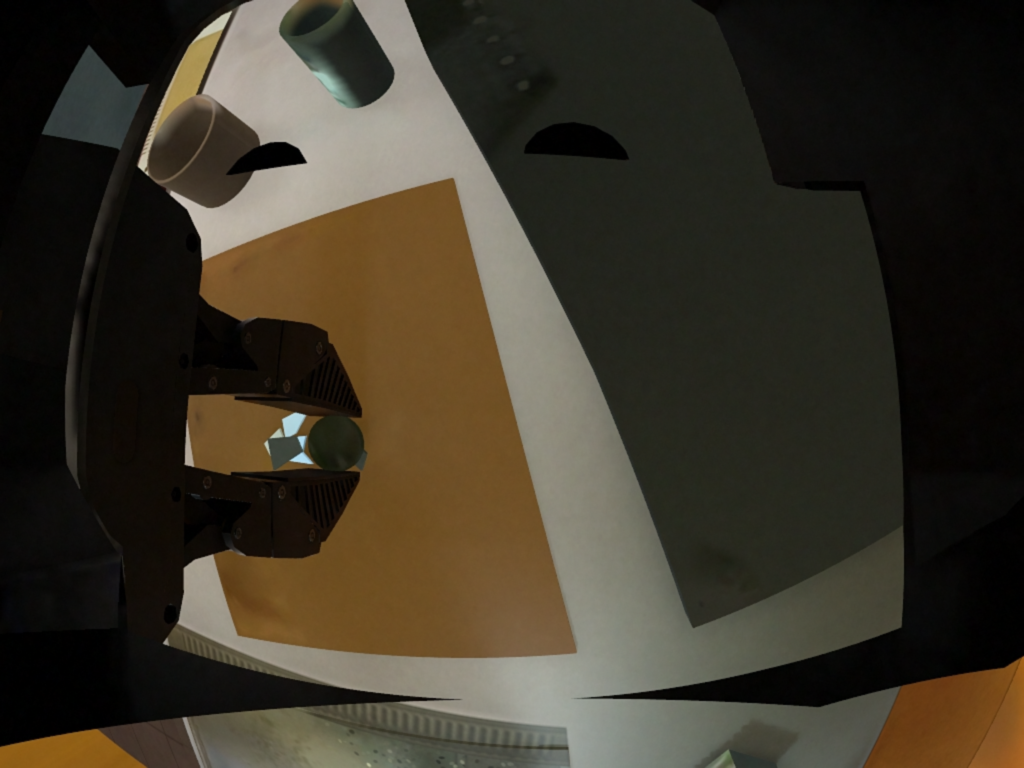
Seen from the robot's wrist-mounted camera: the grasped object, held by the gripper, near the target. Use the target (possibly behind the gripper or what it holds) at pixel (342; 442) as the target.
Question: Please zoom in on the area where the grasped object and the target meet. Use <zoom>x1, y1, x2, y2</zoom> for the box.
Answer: <zoom>290, 390, 390, 490</zoom>
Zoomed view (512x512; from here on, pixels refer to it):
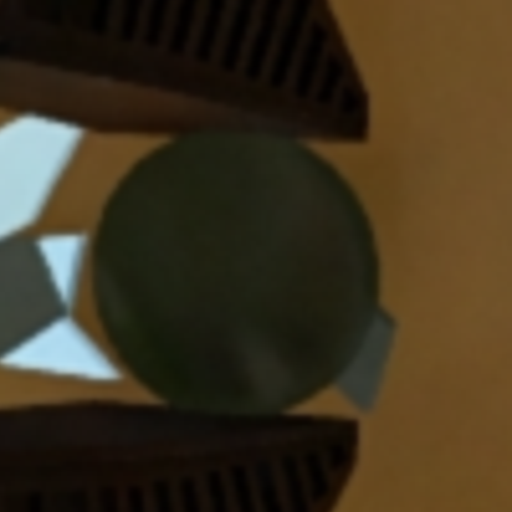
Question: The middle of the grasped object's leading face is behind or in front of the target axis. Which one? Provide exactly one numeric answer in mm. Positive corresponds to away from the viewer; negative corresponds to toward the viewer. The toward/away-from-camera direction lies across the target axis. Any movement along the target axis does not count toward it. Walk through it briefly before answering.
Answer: Leading end at (246, 270), target at (268, 266)
Gap along the axis ≈ 4.9 mm
Pushed straight on, it lands at (271, 265)
Its miss has a component of 3.6 px toward the viewer
Scale that way ≈ 9.18 px/mm
Offset = 3.6 / 9.18 = 0.4 mm
Final answer: -0.4
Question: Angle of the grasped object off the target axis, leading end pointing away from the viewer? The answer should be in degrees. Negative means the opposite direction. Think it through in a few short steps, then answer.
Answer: Leading end at (246, 270)
10 mm back along its center line: (210, 281)
If it were straight, that would be at (191, 281)
The difference has a component of 18.0 px toward the viewer
At about 9.6 px/mm, that's 18.0 / 9.6 = 1.9 mm
Its back end leans asin(1.9 / 10) = 11° that way, so its leading end points away from the viewer
Final answer: 11
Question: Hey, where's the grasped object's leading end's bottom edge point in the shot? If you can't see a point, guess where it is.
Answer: (277, 410)
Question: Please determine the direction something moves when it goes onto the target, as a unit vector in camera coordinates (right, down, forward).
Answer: [0.13, 0.02, 0.99]
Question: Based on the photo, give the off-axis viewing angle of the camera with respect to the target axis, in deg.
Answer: 29
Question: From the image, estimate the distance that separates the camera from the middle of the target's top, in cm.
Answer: 22.3 cm
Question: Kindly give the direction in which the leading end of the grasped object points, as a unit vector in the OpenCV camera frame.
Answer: [-0.06, 0.03, 1.00]
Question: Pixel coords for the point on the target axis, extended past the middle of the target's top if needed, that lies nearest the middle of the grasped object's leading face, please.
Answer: (242, 271)
